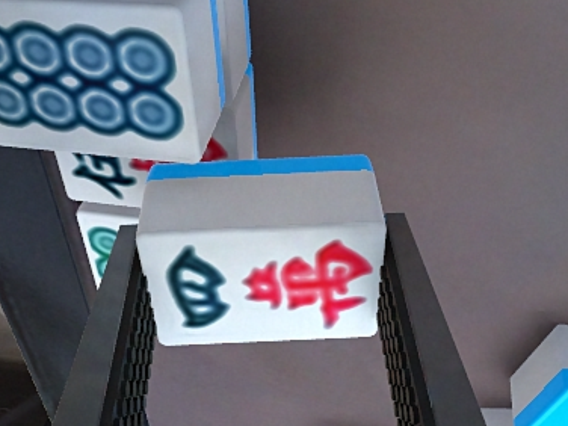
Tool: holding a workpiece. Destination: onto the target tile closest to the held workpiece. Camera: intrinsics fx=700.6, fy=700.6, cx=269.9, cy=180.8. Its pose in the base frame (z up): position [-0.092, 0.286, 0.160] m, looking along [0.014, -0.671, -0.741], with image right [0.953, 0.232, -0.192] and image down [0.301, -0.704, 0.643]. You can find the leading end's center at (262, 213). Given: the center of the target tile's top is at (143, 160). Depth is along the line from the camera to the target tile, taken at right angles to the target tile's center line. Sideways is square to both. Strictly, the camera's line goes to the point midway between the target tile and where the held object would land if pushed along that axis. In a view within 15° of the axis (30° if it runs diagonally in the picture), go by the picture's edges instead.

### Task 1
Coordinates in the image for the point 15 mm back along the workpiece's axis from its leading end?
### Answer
(263, 257)

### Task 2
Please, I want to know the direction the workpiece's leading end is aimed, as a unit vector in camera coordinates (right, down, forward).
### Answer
[-0.02, -0.63, 0.77]

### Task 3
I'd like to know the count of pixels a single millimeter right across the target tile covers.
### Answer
3.8

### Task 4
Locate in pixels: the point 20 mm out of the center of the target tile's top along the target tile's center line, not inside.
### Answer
(116, 211)

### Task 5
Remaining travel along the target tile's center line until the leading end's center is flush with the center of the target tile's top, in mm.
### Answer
12 mm

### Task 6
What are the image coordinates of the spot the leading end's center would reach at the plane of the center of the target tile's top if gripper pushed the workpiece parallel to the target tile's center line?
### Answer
(271, 183)

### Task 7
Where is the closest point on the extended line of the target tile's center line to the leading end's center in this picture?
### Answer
(128, 188)

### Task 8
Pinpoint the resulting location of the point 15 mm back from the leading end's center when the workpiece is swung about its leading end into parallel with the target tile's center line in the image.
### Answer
(249, 257)

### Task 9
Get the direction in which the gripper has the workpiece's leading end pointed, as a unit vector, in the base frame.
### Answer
[-0.20, -0.08, -0.98]

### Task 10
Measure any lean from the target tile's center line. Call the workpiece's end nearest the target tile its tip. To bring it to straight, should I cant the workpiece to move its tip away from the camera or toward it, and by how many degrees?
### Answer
Tip toward the camera, 5.8°

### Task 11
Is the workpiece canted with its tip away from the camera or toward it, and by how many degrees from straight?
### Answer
Tip away from the camera, 5.8°

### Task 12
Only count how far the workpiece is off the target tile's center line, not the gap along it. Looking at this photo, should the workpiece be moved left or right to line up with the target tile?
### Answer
It should be moved left.

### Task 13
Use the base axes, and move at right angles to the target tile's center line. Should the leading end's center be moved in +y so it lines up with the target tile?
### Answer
No

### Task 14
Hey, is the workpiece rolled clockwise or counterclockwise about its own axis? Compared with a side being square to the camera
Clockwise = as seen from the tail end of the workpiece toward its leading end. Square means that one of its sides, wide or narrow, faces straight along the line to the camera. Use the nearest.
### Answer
Counterclockwise

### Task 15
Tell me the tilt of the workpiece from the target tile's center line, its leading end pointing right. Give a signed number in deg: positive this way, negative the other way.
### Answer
-11.1

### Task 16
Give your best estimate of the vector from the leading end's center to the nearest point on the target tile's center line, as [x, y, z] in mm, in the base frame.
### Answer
[-34.0, -6.0, 0.0]
